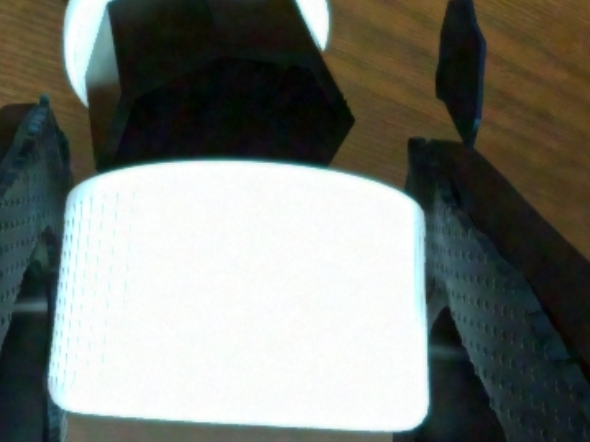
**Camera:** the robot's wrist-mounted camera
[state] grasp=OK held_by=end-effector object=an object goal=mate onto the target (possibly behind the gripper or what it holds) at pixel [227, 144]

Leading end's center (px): (243, 215)
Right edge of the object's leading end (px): (422, 220)
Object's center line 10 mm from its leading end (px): (238, 334)
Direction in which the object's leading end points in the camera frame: [0.05, -0.92, 0.40]
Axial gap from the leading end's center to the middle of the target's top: 8.6 mm
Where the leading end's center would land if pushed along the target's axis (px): (223, 145)

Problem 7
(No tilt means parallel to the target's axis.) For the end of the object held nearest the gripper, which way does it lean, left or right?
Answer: left

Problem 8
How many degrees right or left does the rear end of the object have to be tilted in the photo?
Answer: 17.9° right.

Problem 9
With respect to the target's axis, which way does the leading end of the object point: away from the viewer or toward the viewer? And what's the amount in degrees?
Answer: 21.8 degrees toward

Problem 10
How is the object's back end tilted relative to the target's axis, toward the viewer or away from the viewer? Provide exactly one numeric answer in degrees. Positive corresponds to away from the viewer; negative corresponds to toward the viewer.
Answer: +21.8
